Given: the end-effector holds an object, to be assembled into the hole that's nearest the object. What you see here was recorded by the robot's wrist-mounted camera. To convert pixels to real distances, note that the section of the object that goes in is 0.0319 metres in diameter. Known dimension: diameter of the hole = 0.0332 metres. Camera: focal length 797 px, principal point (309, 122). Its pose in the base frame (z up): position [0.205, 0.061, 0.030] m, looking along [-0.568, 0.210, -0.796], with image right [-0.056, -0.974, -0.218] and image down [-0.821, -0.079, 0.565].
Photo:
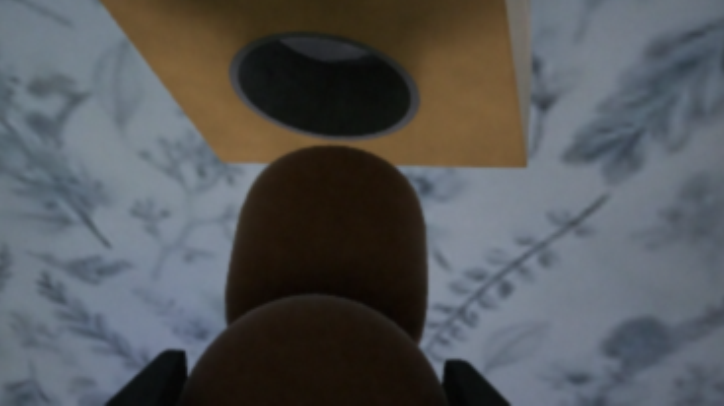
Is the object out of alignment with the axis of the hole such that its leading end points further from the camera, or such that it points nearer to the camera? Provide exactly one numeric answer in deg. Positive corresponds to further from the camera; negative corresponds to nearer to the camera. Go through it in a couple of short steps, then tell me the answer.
If it were straight, the object would be seen about 66° from end-on
It's seen about 38° from end-on
Its back end leans 66 - 38 = 28° nearer to the camera, so its leading end points further from the camera
Final answer: 28
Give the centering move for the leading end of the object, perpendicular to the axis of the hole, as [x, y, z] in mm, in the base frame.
[2.3, 5.6, 1.0]
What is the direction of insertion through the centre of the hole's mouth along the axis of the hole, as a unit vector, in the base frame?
[0.40, 0.00, -0.92]
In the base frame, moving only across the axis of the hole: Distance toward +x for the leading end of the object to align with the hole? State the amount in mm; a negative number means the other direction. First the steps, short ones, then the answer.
Move to the right ≈ -6.0 mm, along [-0.19, -0.98, -0.08]
Move further from the camera ≈ -1.3 mm, along [-0.90, 0.21, -0.39]
x: -6.0 × -0.19 + -1.3 × -0.9 = 2.3 mm
Final answer: 2.3
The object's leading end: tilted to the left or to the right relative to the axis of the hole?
Left
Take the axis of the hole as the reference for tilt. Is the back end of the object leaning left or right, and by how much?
Right, 3°
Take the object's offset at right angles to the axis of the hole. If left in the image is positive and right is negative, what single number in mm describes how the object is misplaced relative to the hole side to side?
-6.0 mm
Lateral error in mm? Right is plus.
6.0 mm
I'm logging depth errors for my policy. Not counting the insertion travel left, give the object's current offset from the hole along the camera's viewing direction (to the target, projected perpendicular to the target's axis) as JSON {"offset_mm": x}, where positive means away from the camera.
{"offset_mm": 1.3}
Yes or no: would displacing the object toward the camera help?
Yes
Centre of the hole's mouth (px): (323, 91)
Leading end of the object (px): (333, 212)
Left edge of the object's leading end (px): (248, 198)
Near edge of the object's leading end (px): (345, 141)
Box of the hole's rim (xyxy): [237, 37, 410, 136]
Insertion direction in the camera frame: [0.18, -0.85, 0.50]
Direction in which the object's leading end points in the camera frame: [0.08, -0.53, 0.85]
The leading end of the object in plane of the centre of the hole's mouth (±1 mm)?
No
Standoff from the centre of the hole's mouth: 23.6 mm
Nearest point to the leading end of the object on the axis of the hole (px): (300, 202)
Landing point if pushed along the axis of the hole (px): (353, 100)
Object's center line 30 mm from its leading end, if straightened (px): (302, 384)
